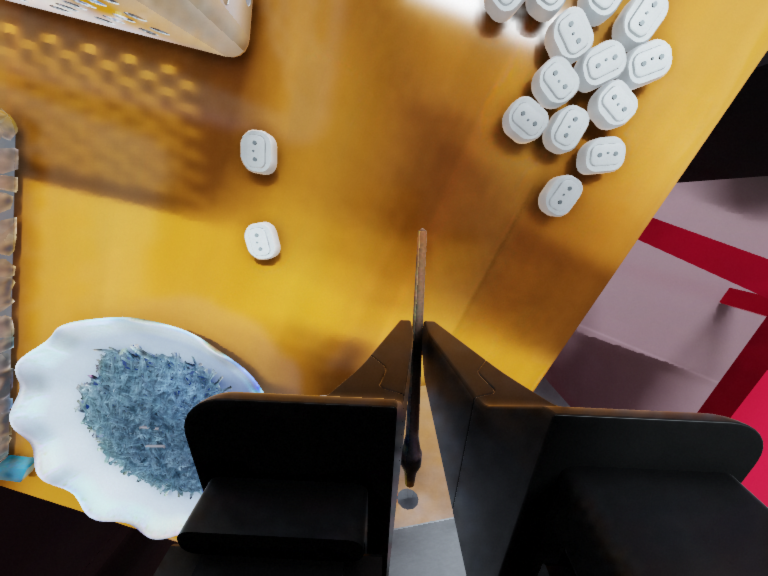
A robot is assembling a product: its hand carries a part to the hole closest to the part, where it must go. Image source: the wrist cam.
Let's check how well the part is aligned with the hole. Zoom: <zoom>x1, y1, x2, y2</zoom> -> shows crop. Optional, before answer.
<zoom>340, 390, 470, 520</zoom>
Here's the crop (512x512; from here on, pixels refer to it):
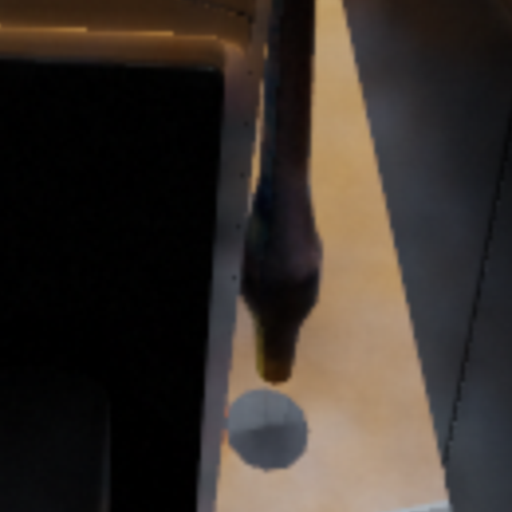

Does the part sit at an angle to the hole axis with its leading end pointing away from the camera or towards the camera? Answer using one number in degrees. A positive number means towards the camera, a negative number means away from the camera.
4

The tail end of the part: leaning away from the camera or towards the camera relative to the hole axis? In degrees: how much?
4 degrees away

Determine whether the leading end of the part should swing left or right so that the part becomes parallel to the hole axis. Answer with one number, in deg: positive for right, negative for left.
-1

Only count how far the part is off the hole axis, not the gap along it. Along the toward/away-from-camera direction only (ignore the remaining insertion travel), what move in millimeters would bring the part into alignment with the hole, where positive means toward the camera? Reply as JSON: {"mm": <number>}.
{"mm": -2}

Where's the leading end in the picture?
(274, 368)

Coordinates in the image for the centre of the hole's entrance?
(266, 428)

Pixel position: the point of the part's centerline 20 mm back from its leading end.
(282, 209)

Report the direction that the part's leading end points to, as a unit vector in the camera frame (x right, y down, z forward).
[-0.03, 0.98, 0.20]

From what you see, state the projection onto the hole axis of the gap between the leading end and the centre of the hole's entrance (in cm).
1.2

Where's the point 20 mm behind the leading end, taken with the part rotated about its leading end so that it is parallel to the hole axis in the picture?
(285, 221)
